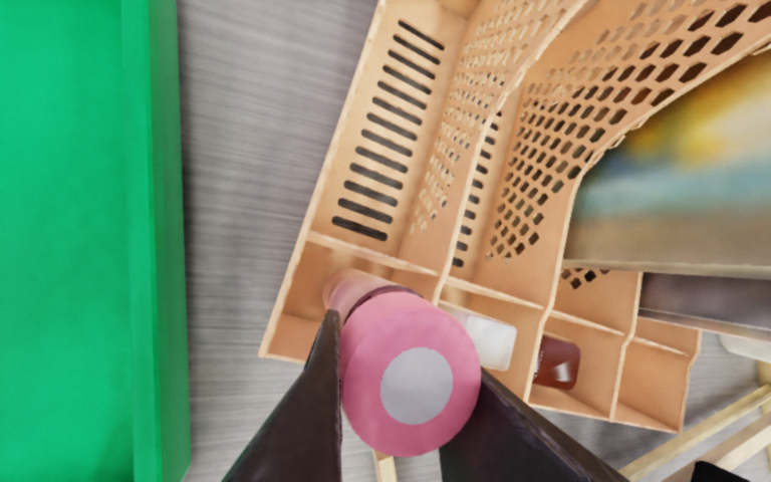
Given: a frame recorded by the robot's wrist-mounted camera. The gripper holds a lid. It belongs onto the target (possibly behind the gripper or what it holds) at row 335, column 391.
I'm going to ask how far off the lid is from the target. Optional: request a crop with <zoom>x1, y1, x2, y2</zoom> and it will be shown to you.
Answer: <zoom>300, 240, 490, 430</zoom>
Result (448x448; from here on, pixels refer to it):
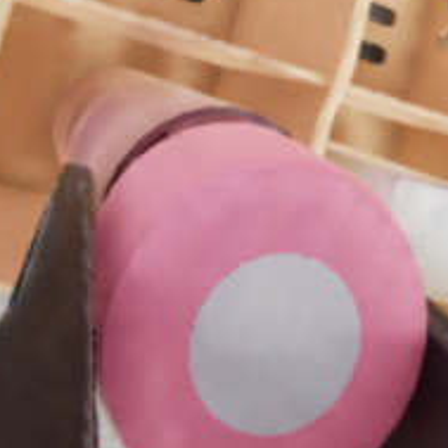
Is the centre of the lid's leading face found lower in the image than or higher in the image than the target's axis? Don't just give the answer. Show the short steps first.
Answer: Leading end at (224, 260), target at (215, 226)
Gap along the axis ≈ 7.8 mm
Pushed straight on, it lands at (210, 244)
Its miss has a component of 17.1 px toward the bottom of the picture
Scale that way ≈ 5.87 px/mm
Offset = 17.1 / 5.87 = 2.9 mm
Answer: Lower
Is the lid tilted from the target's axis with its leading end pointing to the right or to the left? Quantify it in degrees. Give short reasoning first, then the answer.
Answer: Leading end at (224, 260)
20 mm back along its center line: (264, 323)
If it were straight, that would be at (275, 316)
The difference has a component of 11.3 px to the left
At about 7.24 px/mm, that's 11.3 / 7.24 = 1.6 mm
Its rear end leans asin(1.6 / 20) = 5° that way, so its leading end points to the right
Answer: Right, 5°
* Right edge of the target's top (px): (324, 215)
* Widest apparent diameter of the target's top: 249 px
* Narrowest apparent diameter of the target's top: 220 px
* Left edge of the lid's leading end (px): (84, 272)
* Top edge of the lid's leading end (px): (225, 121)
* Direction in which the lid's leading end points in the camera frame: [-0.22, 0.00, 0.98]
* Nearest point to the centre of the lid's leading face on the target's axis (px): (230, 241)
